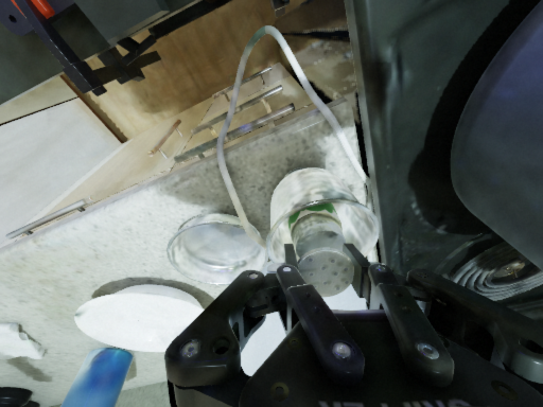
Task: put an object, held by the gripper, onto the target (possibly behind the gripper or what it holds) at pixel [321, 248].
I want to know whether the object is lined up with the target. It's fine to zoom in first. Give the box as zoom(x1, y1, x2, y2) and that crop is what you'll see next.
zoom(230, 190, 390, 350)
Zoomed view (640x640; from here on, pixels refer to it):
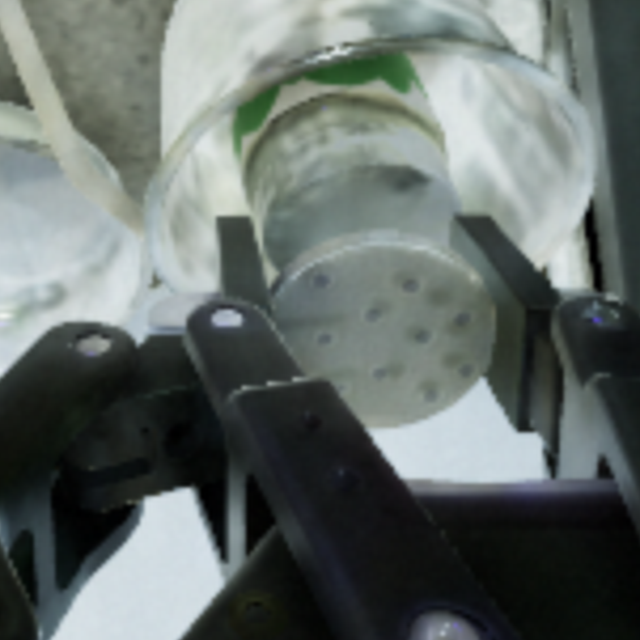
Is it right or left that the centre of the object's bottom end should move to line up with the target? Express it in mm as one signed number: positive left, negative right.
-3.1
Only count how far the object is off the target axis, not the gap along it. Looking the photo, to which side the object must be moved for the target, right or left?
Right
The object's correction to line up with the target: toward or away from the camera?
Away
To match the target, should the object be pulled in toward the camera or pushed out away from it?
Pushed out
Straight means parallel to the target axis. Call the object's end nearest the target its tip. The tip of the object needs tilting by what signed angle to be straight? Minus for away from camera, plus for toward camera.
+16°
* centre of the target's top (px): (363, 235)
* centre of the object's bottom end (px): (372, 323)
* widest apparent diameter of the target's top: 204 px
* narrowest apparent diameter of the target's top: 126 px
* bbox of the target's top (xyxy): [264, 164, 464, 296]
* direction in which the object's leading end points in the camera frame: [0.03, -0.39, 0.92]
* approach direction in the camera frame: [-0.06, -0.62, 0.78]
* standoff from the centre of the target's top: 28.4 mm
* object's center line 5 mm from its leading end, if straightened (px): (379, 350)
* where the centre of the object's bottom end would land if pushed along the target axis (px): (335, 198)
